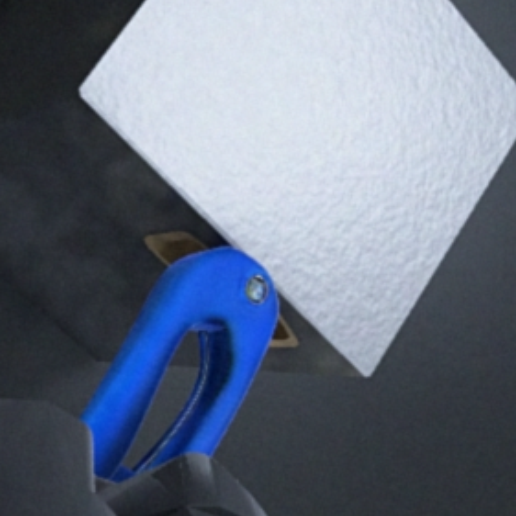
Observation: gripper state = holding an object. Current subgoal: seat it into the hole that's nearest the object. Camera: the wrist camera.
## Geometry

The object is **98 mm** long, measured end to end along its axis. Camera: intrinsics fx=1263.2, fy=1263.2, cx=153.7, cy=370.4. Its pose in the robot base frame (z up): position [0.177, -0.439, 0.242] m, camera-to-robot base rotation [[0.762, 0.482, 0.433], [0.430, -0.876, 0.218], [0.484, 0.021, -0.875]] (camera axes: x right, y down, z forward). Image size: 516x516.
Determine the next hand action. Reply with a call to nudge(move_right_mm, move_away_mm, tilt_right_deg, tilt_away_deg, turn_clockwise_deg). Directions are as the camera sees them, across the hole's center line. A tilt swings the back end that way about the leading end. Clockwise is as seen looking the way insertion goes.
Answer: nudge(0.1, 15.3, -4, 6, 0)
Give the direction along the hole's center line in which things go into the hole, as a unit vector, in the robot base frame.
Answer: [0.15, 0.99, 0.00]
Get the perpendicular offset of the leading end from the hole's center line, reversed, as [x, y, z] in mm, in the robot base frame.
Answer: [6.5, -1.0, -13.8]
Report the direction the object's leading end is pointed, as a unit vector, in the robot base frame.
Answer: [0.13, 0.98, -0.13]
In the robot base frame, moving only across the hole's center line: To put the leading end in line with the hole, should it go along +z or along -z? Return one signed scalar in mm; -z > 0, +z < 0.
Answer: 14
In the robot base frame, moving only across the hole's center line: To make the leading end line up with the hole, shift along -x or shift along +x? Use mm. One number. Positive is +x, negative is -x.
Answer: 7
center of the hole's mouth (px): [226, 291]
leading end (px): [244, 263]
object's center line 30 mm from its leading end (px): [146, 436]
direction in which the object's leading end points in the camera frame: [0.46, -0.80, 0.38]
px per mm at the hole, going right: 6.5
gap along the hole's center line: 1 mm
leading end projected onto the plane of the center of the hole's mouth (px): [247, 259]
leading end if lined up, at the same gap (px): [223, 295]
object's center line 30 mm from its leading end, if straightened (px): [129, 434]
